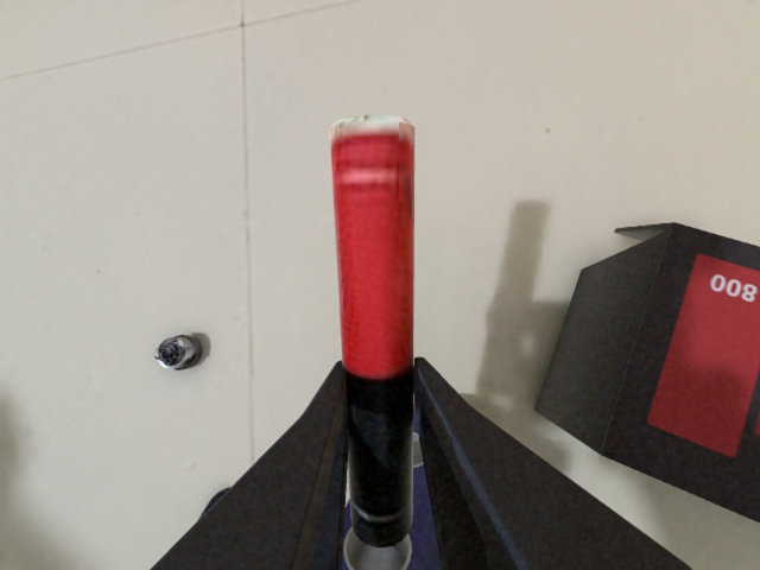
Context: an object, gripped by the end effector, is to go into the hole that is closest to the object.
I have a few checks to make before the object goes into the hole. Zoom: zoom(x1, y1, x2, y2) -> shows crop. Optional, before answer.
zoom(170, 200, 540, 570)
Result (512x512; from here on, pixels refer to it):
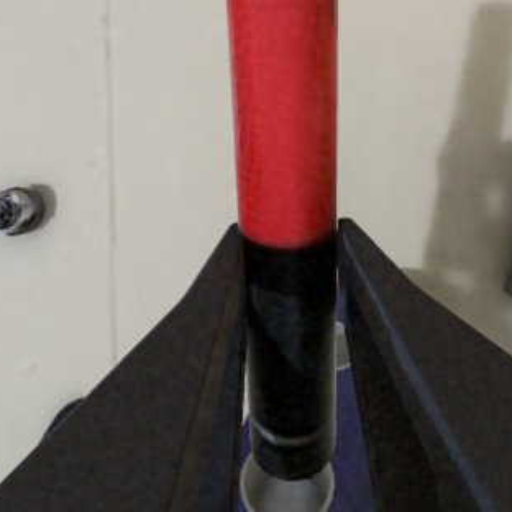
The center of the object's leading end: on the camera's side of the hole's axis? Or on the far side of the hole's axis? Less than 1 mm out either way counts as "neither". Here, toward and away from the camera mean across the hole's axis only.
Camera's side
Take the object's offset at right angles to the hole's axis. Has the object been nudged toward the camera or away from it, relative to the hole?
Toward it
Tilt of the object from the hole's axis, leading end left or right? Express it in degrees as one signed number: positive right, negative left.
+1.1
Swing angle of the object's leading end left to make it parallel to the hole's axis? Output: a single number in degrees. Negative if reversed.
+1.1
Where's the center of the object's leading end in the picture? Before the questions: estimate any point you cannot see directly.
x=292, y=442
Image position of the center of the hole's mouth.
x=287, y=478
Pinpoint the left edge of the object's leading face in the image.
x=251, y=443
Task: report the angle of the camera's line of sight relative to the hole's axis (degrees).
36.2 degrees
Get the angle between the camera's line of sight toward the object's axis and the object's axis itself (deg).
39.5 degrees
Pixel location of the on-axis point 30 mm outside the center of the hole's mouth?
x=286, y=391
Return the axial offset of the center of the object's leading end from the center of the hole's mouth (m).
0.0151 m
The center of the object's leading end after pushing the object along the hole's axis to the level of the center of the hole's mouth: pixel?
x=292, y=485
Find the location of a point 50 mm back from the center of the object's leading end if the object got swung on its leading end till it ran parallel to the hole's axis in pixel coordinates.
x=292, y=279
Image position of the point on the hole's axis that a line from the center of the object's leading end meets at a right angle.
x=286, y=436
